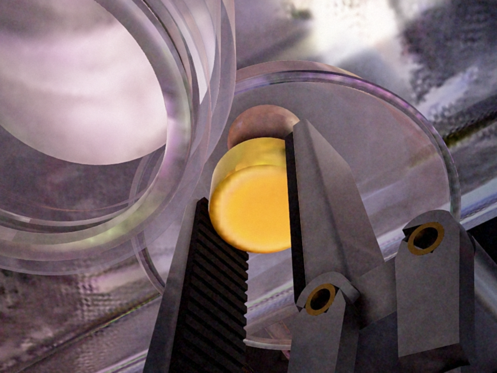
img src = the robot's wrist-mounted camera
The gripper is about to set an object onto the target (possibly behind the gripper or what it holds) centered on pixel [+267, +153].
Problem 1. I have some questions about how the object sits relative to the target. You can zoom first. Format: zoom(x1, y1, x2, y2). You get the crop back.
zoom(180, 90, 350, 260)
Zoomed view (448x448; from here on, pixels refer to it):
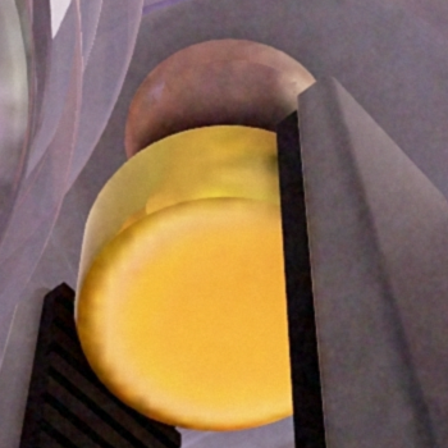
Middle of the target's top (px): (231, 168)
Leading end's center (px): (221, 245)
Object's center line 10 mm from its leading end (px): (225, 299)
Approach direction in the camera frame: [-0.01, -0.49, 0.87]
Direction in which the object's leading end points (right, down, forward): [-0.02, -0.58, 0.82]
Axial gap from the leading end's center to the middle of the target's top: 6 mm
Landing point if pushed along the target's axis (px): (219, 222)
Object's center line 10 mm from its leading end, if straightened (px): (224, 290)
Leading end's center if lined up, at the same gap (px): (233, 190)
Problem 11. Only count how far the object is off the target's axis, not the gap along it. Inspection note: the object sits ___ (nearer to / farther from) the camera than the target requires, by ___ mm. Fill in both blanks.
Farther from, 7 mm
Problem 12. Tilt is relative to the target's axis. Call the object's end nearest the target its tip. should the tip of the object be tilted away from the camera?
yes
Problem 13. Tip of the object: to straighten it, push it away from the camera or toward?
Away
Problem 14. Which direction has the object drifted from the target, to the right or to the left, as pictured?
It has drifted to the left.
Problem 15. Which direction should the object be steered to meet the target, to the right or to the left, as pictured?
It should be steered to the right.
